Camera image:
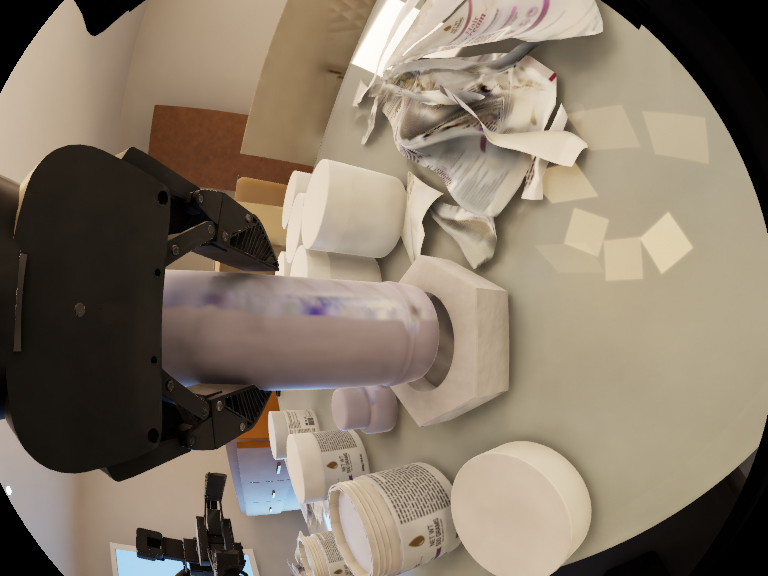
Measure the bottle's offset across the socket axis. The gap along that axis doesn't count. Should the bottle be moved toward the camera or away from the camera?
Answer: toward the camera
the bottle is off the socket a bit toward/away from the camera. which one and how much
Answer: away, 5.5 mm
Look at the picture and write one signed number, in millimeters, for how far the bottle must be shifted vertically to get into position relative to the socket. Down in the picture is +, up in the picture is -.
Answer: +6.6 mm
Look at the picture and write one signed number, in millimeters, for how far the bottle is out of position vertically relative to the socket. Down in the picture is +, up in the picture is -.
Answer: -6.6 mm
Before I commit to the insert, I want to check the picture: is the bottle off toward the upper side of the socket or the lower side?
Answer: It's off toward the upper side in the picture.
